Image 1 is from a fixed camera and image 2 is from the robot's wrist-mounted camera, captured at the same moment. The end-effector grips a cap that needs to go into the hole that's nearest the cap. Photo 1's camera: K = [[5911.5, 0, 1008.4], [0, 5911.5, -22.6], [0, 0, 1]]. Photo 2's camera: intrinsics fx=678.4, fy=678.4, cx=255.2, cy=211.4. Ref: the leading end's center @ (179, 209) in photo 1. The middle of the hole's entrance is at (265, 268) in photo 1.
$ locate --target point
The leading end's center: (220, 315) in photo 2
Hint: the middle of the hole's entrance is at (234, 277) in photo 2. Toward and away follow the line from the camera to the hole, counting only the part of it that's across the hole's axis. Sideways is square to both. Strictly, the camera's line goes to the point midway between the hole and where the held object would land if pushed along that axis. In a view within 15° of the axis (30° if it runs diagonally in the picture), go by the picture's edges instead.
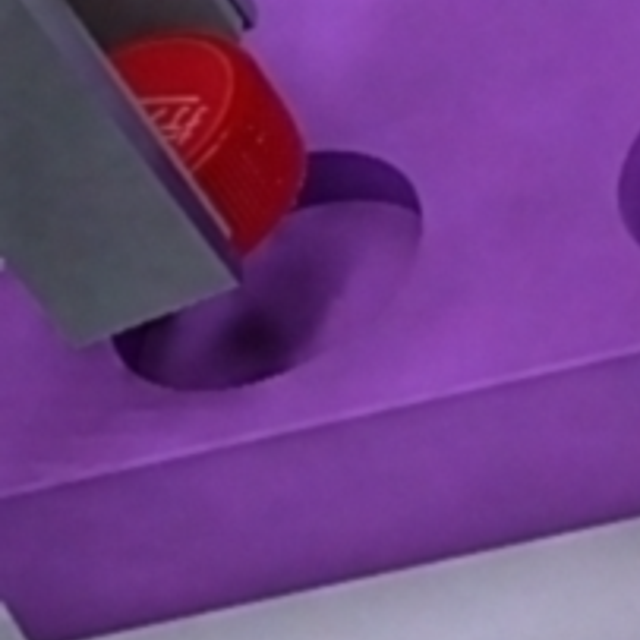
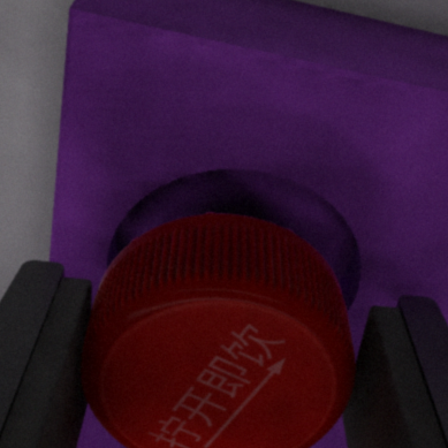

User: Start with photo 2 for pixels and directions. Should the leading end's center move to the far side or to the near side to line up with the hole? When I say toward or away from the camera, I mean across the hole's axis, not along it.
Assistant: Far side
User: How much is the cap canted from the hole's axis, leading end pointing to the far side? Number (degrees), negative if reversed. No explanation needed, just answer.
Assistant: 3
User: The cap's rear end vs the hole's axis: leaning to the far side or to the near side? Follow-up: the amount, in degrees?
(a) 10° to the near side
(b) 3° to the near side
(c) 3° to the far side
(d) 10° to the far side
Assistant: b
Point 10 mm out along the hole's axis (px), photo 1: (227, 200)
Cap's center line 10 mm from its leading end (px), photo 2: (219, 375)
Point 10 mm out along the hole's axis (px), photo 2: (233, 328)
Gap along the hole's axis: 12 mm
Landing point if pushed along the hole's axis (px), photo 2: (223, 252)
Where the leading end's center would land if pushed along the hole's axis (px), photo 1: (227, 292)
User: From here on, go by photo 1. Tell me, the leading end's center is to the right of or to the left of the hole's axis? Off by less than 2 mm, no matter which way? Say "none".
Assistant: Left
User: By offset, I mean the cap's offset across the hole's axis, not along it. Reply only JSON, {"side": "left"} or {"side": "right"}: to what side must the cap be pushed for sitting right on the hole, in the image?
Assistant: {"side": "right"}
